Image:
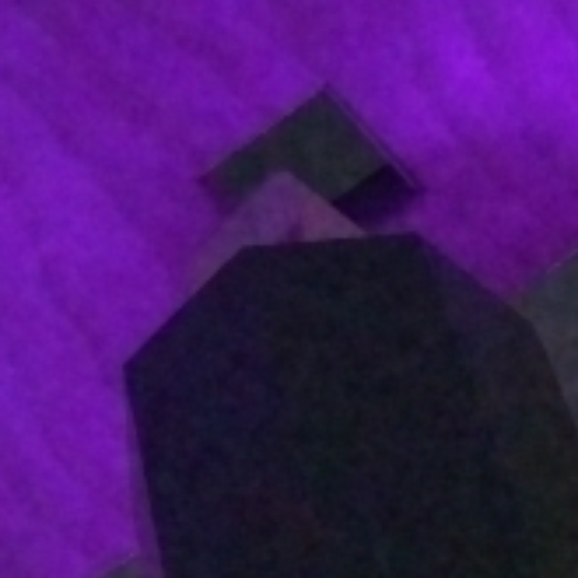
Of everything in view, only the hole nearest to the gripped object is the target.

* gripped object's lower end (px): [277, 229]
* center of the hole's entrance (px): [308, 189]
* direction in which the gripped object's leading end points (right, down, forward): [-0.21, -0.53, 0.82]
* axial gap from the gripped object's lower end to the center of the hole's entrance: 3.5 mm
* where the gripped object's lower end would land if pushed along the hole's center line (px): [269, 202]
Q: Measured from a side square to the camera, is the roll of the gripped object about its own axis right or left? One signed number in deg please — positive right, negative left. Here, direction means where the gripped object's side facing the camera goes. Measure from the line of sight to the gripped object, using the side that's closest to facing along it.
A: -32
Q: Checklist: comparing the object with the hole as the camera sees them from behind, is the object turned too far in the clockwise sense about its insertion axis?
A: No
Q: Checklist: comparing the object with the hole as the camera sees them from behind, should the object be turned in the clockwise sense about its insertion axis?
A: Yes
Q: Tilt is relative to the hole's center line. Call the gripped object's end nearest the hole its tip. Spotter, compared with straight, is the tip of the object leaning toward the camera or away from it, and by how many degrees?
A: Away from the camera, 4°
